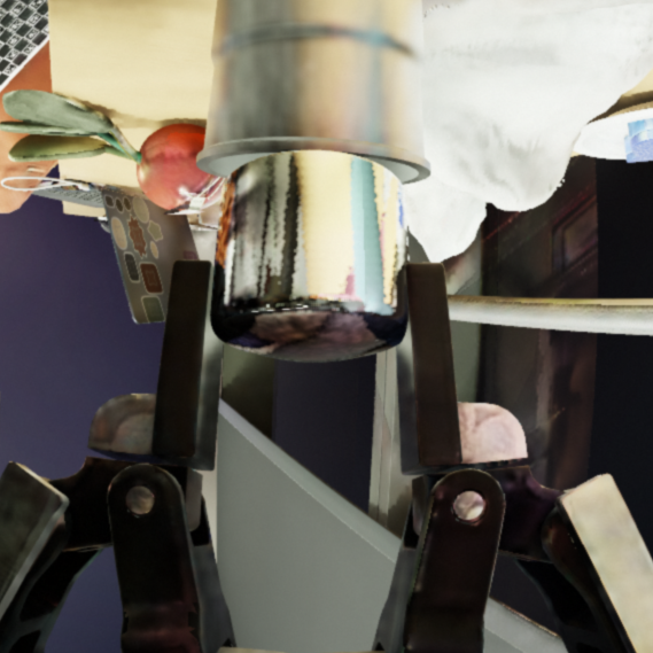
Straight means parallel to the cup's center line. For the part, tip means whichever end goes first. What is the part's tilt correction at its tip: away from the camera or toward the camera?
The tip needs 22.1° toward the camera.
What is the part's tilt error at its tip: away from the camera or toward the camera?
The tip is off by 22.1° away from the camera.
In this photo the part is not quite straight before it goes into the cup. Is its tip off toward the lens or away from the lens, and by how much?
Away from the lens, 22.1°
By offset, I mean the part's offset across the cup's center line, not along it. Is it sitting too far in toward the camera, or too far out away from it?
Too far in toward the camera
